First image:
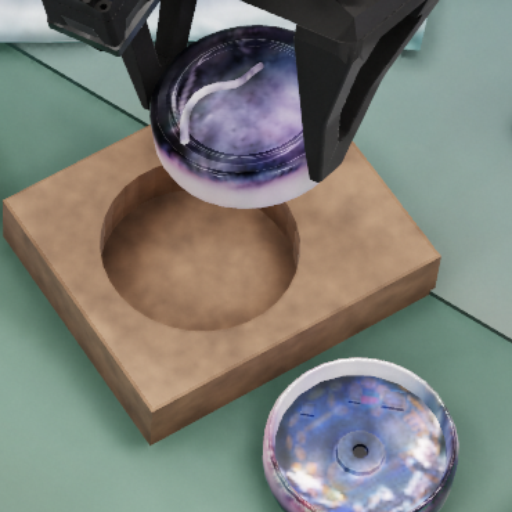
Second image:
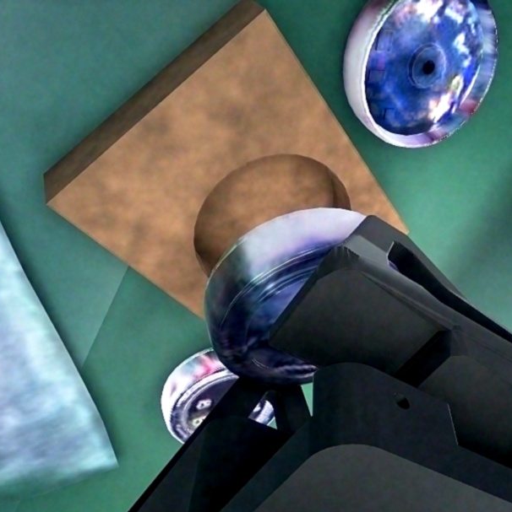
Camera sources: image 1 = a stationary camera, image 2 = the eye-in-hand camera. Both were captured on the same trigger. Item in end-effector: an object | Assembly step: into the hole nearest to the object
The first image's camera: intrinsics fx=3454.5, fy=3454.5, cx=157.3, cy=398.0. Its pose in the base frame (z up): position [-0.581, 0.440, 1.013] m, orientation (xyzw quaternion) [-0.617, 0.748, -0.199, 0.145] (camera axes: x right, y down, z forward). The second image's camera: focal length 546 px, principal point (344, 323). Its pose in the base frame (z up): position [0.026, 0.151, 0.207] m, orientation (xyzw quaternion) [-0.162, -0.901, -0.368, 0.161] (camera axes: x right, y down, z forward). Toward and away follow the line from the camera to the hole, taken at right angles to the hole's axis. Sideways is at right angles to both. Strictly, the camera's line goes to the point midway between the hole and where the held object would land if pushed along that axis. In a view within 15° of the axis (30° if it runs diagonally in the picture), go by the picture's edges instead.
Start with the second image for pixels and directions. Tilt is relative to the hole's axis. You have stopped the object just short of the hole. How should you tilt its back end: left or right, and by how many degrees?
Right, 8°

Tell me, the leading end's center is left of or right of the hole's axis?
left

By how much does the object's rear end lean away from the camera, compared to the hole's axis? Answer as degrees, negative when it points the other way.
6

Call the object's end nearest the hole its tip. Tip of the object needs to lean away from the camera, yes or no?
Yes

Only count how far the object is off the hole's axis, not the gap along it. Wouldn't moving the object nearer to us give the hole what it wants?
No

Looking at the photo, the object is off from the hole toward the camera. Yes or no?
Yes
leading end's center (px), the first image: (253, 132)
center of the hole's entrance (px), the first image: (200, 244)
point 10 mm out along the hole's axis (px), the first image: (201, 228)
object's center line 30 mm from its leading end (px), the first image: (243, 73)
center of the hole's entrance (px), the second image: (276, 233)
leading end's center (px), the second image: (304, 286)
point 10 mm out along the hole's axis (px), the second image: (285, 245)
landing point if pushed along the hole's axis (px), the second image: (252, 204)
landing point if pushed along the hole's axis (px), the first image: (244, 222)

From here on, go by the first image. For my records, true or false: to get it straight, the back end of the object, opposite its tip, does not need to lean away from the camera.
True

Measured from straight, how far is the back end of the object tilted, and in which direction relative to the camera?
4°, away from the camera
